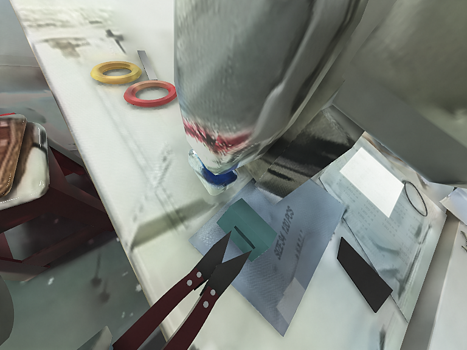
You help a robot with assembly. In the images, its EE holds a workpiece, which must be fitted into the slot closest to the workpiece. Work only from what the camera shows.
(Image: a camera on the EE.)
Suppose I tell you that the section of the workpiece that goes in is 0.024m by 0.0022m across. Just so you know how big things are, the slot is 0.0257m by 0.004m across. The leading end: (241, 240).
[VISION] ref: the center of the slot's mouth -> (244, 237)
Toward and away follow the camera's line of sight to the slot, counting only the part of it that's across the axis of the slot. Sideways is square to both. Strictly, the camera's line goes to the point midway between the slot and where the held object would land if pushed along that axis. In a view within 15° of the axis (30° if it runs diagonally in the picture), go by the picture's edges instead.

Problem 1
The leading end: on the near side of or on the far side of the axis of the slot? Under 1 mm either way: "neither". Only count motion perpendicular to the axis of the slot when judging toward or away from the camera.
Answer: near side
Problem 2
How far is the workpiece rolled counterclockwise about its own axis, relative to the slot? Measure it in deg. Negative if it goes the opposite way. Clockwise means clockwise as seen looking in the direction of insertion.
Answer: 5
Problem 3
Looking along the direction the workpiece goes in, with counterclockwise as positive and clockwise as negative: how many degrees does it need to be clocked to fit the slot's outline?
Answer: -5°
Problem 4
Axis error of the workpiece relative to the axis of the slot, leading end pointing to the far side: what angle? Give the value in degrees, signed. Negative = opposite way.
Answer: -5
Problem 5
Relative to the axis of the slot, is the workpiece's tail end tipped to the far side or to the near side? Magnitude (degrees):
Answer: 5° to the far side
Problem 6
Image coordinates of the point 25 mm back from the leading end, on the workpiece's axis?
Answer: (223, 261)
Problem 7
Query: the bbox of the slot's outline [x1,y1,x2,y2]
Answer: [233, 225, 255, 249]
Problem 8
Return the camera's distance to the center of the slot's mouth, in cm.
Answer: 15.5 cm
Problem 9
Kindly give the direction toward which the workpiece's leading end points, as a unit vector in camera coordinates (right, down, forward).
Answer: [0.54, -0.27, 0.80]
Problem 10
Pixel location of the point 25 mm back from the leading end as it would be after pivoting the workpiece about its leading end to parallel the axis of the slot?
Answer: (224, 260)
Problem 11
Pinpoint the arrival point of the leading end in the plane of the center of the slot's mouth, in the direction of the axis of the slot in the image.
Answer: (247, 232)
